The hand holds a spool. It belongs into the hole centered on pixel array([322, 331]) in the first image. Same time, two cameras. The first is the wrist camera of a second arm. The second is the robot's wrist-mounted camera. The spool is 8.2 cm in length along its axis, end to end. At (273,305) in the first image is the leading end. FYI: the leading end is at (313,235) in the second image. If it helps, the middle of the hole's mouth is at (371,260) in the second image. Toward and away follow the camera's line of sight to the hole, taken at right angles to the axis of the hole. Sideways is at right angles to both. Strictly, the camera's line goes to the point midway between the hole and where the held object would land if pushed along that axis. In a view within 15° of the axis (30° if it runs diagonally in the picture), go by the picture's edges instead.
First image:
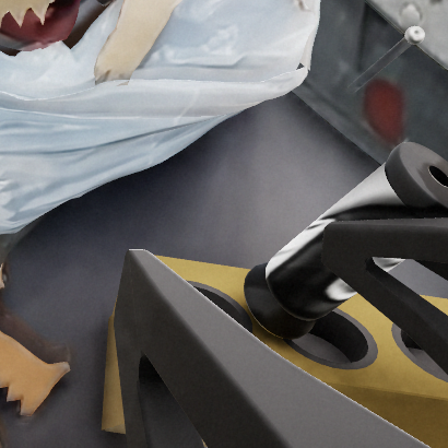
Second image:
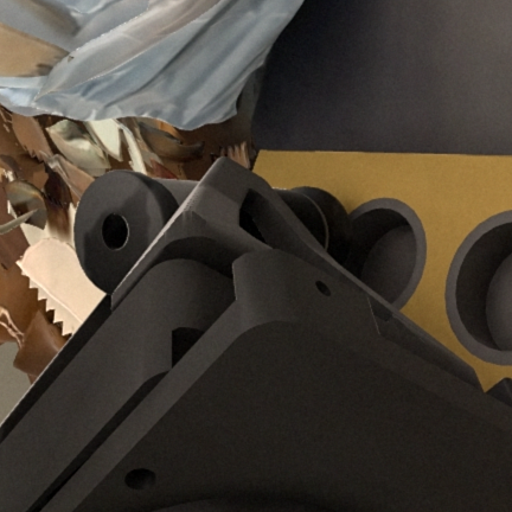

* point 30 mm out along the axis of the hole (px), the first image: (350,267)
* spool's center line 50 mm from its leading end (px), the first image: (368,233)
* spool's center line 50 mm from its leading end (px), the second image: (207,234)
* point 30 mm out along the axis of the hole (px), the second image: (299,222)
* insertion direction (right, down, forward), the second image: [0.71, 0.44, 0.55]
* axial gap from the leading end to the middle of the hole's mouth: 6.5 mm
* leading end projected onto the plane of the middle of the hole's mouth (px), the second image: (327,243)
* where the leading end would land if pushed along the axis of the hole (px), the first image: (268,318)
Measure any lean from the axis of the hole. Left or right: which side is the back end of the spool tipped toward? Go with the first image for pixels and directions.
Right
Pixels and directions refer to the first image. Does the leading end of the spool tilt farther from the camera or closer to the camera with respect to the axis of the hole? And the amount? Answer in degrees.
farther, 8.8°
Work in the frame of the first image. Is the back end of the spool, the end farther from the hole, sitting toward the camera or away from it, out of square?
Toward the camera
